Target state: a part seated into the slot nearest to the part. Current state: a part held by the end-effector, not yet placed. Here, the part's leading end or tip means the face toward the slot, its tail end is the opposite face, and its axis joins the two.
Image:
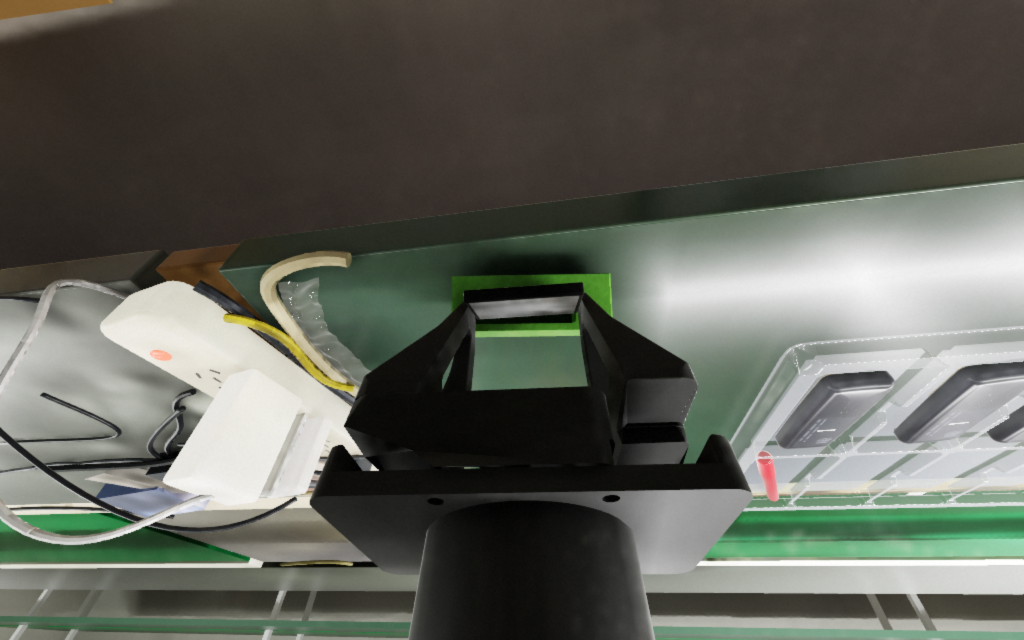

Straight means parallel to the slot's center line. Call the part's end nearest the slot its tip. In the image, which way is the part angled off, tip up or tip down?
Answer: Tip down

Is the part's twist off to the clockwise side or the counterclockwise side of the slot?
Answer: counterclockwise

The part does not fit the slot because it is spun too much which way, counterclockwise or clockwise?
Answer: counterclockwise

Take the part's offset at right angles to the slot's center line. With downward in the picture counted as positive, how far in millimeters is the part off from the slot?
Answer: -1 mm

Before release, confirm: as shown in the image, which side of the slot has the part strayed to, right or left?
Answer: Right

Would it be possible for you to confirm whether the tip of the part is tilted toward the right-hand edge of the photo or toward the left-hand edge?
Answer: It is tilted toward the right-hand edge.

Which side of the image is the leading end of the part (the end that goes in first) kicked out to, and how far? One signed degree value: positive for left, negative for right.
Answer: -3°
